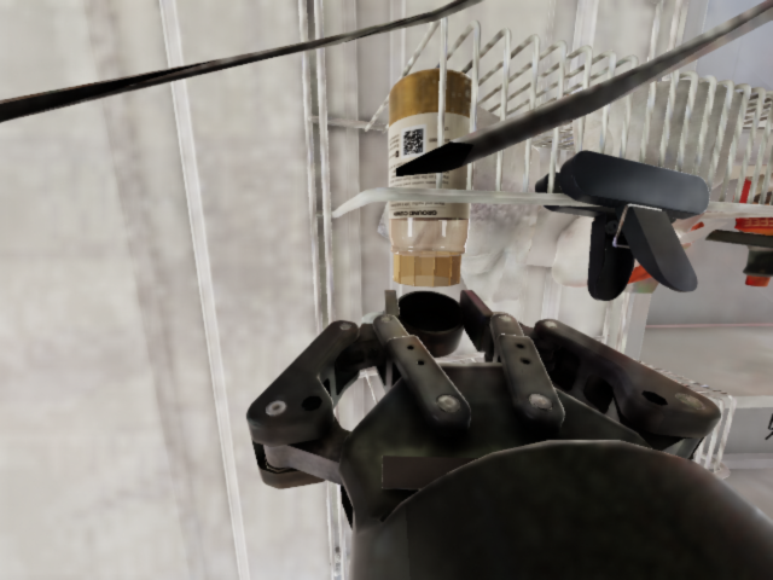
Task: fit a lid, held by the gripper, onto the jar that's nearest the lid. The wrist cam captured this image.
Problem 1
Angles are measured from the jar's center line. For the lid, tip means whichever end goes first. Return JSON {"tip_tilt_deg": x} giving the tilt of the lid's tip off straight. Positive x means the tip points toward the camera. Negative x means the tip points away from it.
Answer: {"tip_tilt_deg": 19.8}
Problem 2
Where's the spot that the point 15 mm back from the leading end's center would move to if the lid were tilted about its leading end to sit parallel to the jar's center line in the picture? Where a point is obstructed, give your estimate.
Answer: (428, 333)
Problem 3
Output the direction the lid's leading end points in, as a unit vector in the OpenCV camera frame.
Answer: [0.03, -0.84, -0.53]
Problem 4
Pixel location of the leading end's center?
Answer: (429, 309)
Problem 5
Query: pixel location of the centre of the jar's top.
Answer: (426, 280)
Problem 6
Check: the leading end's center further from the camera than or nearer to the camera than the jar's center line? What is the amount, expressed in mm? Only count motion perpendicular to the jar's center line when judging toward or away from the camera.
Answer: Hard to tell from this view: probably between 0.0 mm and 17.0 mm further. A closer look or another angle would help.
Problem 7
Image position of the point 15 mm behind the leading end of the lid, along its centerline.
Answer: (426, 328)
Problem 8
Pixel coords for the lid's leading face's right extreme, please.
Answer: (466, 313)
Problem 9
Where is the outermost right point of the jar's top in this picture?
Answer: (460, 281)
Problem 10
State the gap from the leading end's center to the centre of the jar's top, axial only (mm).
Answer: 18.7 mm
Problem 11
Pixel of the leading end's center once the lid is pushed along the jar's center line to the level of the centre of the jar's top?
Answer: (430, 279)
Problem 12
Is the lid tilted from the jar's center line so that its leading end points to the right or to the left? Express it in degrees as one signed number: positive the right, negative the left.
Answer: +4.7
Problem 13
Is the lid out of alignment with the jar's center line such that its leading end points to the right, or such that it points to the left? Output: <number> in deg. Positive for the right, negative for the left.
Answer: +4.7
